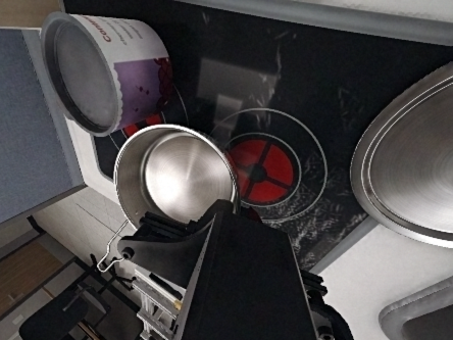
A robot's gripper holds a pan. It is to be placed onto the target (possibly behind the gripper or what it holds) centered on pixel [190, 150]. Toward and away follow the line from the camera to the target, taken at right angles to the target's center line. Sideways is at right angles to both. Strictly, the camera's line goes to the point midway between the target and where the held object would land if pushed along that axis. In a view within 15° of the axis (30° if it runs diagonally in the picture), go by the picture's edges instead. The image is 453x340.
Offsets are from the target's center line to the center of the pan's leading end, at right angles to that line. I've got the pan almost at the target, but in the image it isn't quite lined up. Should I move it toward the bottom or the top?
top
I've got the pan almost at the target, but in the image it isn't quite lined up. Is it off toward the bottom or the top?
bottom
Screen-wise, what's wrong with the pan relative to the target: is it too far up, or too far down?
It's too far down on the screen.
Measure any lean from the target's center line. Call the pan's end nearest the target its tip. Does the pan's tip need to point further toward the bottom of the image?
No
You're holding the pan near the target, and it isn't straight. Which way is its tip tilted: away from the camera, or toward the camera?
away
